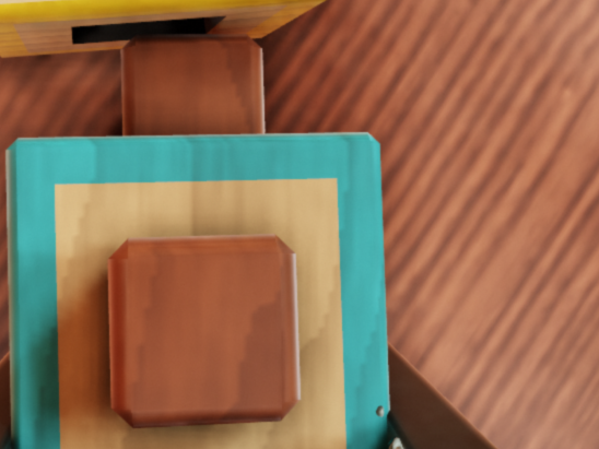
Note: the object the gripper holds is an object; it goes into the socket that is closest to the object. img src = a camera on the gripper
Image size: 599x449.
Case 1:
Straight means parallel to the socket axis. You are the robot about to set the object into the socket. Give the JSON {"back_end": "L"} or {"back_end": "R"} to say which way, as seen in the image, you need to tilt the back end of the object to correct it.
{"back_end": "R"}
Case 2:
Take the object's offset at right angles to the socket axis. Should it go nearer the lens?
Yes
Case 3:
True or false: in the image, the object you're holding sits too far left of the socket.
False
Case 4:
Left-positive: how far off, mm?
-4 mm
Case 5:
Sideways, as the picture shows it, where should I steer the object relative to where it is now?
Further left
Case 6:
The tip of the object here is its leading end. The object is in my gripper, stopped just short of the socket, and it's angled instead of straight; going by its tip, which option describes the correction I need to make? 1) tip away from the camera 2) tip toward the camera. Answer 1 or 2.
2
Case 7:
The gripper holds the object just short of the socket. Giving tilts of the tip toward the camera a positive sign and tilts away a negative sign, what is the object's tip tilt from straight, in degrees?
-9°
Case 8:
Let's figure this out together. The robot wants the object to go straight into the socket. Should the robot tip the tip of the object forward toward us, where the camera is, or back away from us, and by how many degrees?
Forward toward us, 9 degrees.
